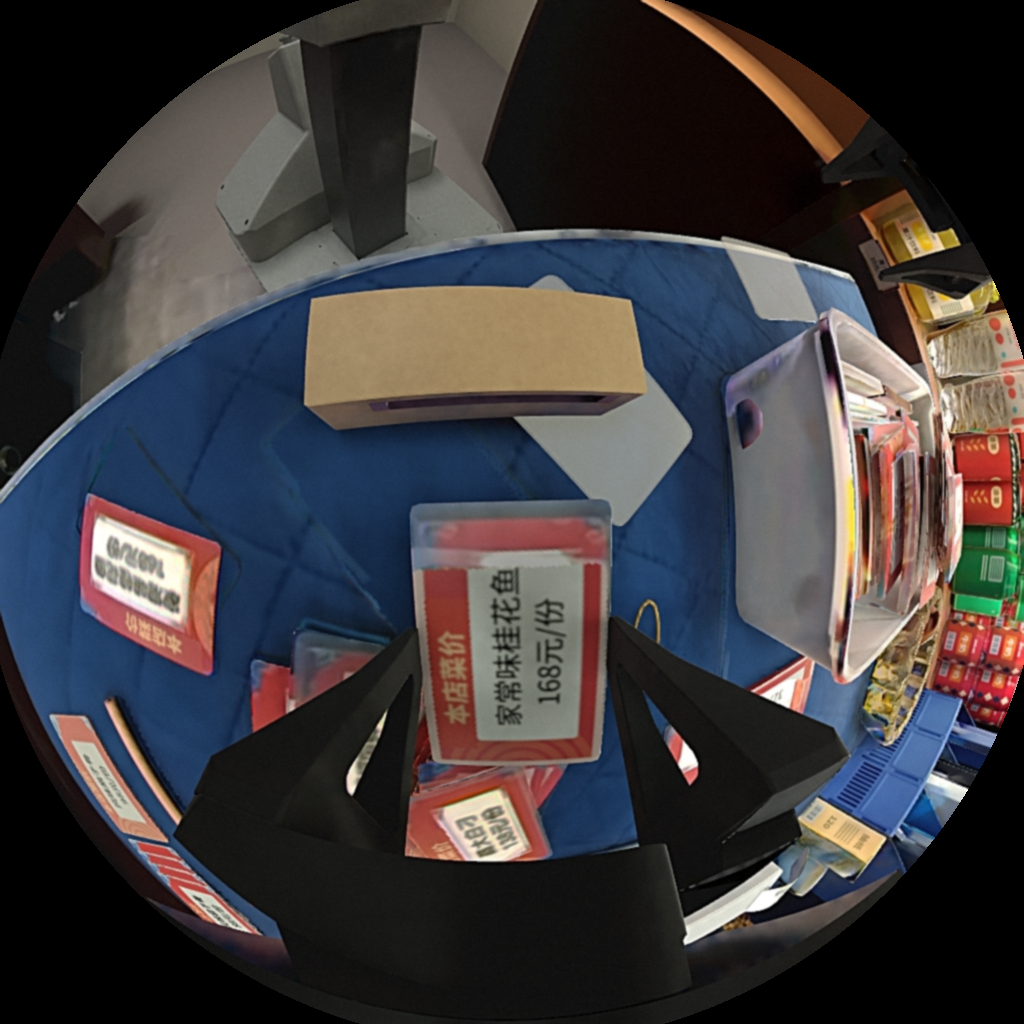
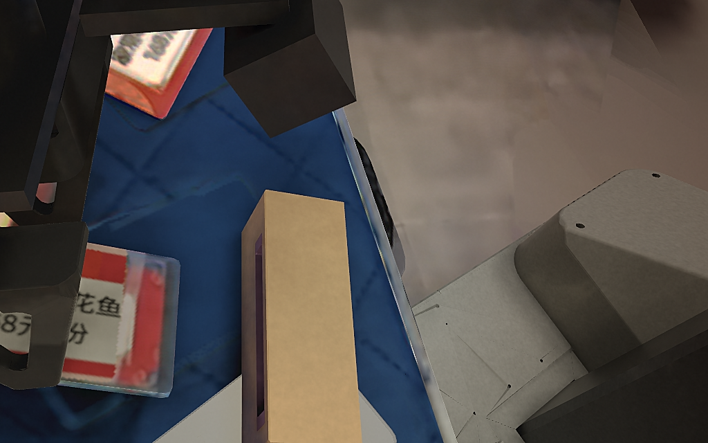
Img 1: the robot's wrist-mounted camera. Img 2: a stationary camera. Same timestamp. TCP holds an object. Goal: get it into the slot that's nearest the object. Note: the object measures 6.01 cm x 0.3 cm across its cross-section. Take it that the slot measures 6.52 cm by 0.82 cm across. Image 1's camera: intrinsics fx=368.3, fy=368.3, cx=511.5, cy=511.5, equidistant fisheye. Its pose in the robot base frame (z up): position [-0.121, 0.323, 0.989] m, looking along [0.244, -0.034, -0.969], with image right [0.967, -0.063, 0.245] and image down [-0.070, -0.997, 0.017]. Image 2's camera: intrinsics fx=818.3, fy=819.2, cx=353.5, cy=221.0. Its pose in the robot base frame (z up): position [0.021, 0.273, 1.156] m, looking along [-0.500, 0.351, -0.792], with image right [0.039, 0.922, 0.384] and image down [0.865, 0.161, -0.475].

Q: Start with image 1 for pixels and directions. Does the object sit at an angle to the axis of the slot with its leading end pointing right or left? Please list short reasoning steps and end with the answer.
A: Leading end at [509, 501]
50 mm back along its center line: [513, 660]
If it were straight, that would be at [523, 659]
The difference has a component of 9.9 px left
At about 3.18 px/mm, that's 9.9 / 3.18 = 3.1 mm
Its tail end leans asin(3.1 / 50) = 4° that way, so its leading end points right
So: right
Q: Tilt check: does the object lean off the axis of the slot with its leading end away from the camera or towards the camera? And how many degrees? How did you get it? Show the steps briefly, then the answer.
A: Leading end at [509, 501]
50 mm back along its center line: [513, 660]
If it were straight, that would be at [523, 659]
The difference has a component of 0.9 px towards the camera
At about 1.32 px/mm, that's 0.9 / 1.32 = 0.7 mm
Its tail end leans asin(0.7 / 50) = 1° that way, so its leading end points away from the camera
So: away, 1 degree
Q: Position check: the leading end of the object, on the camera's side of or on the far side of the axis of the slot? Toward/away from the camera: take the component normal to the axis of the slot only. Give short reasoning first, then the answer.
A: Image 1: leading end at [509, 501], slot at [500, 399]
Image 2: leading end at [176, 324], slot at [259, 326]
Let g be the gap along the axis, d the offset away from image 1's camera, and s the offset to the right in image 1
s ≈ 0.2 mm
In image 1 it looks 29.6 mm out along the axis: 0.96 g + 0.27 d = 29.6
In image 2 it looks 2.1 mm across the axis (down is positive): 0.6 d + 0.8 s = 2.1
Solving: g = 29.9 mm, d = 3.2 mm
So: far side
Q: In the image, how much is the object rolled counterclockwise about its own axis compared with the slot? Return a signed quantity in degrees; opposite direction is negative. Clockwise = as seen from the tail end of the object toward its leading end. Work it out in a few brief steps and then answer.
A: Across its leading end, its midline runs from [413, 503] to [607, 499]
Matched to the slot, that would run from [409, 503] to [600, 499]
So it's rolled about 13° counterclockwise
So: 13
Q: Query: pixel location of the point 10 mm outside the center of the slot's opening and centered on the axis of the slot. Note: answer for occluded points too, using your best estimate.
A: [503, 432]
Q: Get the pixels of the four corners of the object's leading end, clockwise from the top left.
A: [411, 503], [608, 499], [606, 499], [414, 503]
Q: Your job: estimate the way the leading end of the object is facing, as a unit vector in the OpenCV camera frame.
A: [-0.02, -1.00, -0.03]
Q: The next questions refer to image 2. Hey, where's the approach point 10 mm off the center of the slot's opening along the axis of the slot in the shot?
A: [232, 324]
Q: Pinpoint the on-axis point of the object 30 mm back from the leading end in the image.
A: [88, 310]
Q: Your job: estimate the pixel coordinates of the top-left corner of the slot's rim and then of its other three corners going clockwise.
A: [261, 243], [264, 410], [257, 417], [255, 253]
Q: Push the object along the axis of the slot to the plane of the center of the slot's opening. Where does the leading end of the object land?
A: [257, 332]
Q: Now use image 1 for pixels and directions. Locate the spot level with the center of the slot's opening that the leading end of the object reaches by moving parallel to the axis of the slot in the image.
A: [501, 402]
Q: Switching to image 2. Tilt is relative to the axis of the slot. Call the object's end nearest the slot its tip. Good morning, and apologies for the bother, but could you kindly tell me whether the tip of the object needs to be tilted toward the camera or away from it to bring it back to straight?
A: Away
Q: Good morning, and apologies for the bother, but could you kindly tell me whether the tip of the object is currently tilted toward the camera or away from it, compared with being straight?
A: Toward
